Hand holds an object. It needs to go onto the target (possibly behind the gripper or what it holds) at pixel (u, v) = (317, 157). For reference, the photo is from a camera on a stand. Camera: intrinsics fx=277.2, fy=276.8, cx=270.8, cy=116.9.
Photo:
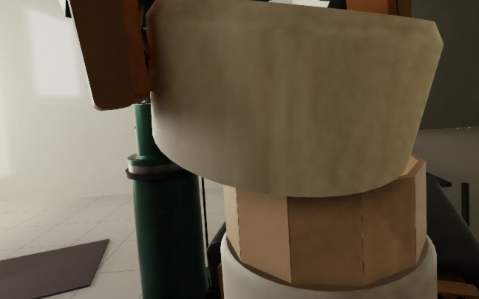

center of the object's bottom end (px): [280, 124]
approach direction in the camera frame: [0.06, 1.00, 0.08]
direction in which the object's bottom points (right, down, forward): [-0.10, 0.93, 0.35]
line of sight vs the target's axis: 77°
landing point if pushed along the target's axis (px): [283, 169]
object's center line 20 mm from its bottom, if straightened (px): [275, 30]
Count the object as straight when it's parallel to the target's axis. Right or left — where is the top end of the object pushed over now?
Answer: It is pushed over to the right.
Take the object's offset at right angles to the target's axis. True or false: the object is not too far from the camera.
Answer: True
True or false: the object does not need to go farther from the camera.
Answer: False
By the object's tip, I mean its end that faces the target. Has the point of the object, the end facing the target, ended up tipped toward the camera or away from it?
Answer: Away from it
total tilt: 18°
